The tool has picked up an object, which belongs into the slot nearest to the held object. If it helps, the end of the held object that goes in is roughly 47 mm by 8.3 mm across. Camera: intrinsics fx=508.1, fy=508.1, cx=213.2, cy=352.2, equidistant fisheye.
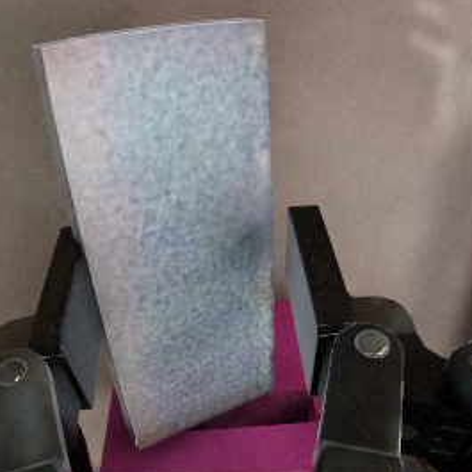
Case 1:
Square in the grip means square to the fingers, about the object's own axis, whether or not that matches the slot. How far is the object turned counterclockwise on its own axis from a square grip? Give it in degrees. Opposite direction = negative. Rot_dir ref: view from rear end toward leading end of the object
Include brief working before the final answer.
Across its leading end, its midline runs from [134, 442] to [267, 382]
Square in the fingers, that would run from [128, 416] to [280, 405]
So it's rolled about 27° counterclockwise
So: 27
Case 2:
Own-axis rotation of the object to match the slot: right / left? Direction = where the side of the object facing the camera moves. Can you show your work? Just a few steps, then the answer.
Across its leading end, its midline runs from [134, 442] to [267, 382]
Matched to the slot, that would run from [128, 416] to [280, 405]
So it's rolled about 27° right
So: left
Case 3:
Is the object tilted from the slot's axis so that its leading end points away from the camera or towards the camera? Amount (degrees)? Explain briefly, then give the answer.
If it were straight, the object would be seen about 43° from end-on
It's seen about 43° from end-on
Its rear end leans 43 - 43 = 0°
So: 0°
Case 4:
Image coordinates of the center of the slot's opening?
[229, 411]
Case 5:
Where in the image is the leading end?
[203, 411]
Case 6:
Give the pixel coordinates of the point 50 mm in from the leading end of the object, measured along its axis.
[185, 270]
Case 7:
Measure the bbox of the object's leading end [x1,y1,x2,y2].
[128, 374, 274, 452]
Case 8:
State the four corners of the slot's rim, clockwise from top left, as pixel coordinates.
[146, 401], [310, 389], [318, 421], [143, 433]
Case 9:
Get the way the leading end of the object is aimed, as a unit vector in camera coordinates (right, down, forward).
[0.07, 0.76, 0.65]
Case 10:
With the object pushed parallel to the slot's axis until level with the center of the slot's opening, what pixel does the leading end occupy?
[203, 413]
